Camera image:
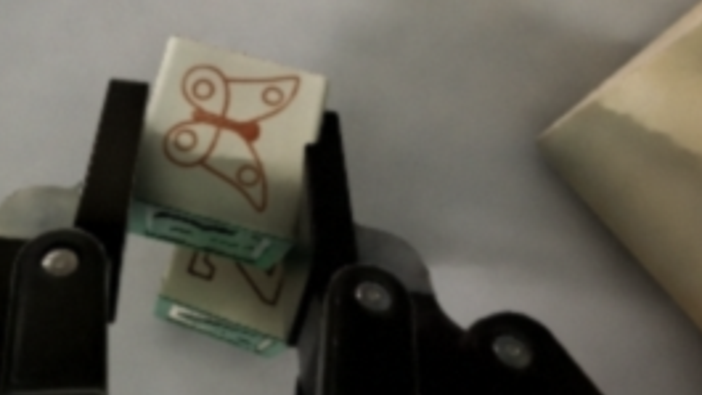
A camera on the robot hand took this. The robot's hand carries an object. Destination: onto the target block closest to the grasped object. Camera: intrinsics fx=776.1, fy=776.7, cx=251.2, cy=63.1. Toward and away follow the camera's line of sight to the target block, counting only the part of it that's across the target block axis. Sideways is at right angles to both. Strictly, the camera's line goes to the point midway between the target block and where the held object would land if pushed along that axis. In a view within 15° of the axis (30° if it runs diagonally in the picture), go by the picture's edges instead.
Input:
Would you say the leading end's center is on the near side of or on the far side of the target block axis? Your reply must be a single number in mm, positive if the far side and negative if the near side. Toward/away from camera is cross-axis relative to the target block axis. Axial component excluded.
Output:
8
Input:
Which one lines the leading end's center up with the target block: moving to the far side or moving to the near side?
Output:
Near side
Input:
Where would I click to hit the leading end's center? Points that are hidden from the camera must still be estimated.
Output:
x=215, y=178
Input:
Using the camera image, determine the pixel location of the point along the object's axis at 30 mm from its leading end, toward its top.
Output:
x=233, y=133
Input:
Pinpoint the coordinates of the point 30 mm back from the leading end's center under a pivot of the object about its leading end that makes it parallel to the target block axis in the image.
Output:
x=233, y=127
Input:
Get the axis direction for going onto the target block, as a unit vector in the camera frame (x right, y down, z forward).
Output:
[-0.15, 0.43, 0.89]
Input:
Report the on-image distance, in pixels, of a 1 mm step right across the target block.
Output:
4.9
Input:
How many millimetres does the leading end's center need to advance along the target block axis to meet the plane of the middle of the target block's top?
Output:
Can't tell exactly when looking along the axis: roughly 0 to 8 mm. A side view would settle it.
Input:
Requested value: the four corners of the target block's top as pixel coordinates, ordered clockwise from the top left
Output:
x=207, y=156, x=338, y=203, x=297, y=347, x=155, y=295
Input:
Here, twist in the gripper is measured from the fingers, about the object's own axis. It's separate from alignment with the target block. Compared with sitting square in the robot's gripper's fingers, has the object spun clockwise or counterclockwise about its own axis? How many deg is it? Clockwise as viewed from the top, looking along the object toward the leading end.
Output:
Clockwise, 8°
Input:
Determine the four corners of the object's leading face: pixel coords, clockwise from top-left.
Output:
x=164, y=93, x=299, y=129, x=269, y=271, x=122, y=233
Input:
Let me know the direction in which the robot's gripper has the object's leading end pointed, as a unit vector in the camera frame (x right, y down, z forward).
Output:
[-0.15, 0.39, 0.91]
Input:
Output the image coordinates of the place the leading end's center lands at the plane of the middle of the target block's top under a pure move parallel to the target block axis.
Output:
x=212, y=186
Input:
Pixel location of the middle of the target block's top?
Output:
x=250, y=247
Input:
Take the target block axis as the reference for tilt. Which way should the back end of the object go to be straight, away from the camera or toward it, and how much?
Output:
Away from the camera, 2 degrees.
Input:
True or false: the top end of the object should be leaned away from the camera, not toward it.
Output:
True
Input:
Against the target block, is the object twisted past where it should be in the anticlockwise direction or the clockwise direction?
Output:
anticlockwise
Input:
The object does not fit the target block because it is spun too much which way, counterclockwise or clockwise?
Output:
counterclockwise
